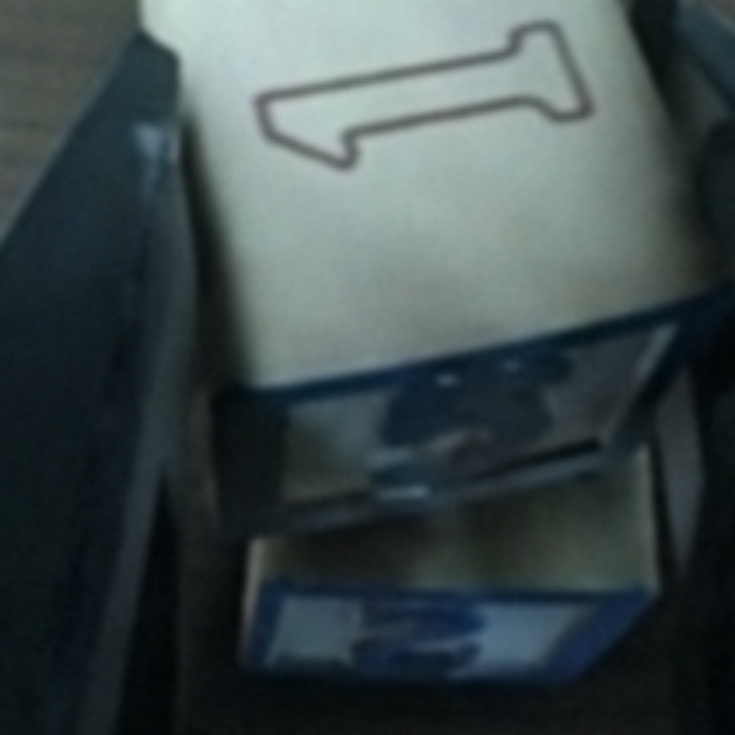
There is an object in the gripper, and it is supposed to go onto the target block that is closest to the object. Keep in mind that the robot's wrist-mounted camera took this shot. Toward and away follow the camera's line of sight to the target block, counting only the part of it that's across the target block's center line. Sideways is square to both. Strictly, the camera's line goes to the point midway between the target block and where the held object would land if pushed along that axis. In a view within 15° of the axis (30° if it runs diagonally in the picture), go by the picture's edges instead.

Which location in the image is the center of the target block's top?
(466, 414)

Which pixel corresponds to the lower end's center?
(388, 330)

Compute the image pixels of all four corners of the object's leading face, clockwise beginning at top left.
(162, 195), (522, 136), (636, 461), (222, 547)

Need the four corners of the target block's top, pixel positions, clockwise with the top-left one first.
(294, 242), (631, 257), (659, 590), (265, 583)

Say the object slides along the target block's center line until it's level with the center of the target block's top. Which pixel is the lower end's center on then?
(378, 366)

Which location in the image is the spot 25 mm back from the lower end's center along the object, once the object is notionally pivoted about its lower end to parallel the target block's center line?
(437, 148)

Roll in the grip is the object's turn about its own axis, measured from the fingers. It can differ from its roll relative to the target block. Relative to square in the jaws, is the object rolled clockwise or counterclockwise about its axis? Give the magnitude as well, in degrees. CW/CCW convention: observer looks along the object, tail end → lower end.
counterclockwise, 10.1°

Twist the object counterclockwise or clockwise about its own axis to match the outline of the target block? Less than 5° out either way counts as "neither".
clockwise

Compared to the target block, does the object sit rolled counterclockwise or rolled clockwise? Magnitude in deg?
counterclockwise, 14.6°

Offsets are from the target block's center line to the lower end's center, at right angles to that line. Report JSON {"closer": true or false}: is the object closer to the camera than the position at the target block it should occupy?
{"closer": false}

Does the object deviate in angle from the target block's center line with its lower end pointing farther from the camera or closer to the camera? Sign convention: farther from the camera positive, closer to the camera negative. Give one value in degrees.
3.7

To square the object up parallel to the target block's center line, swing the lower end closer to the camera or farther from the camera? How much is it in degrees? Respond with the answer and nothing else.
closer, 3.7°
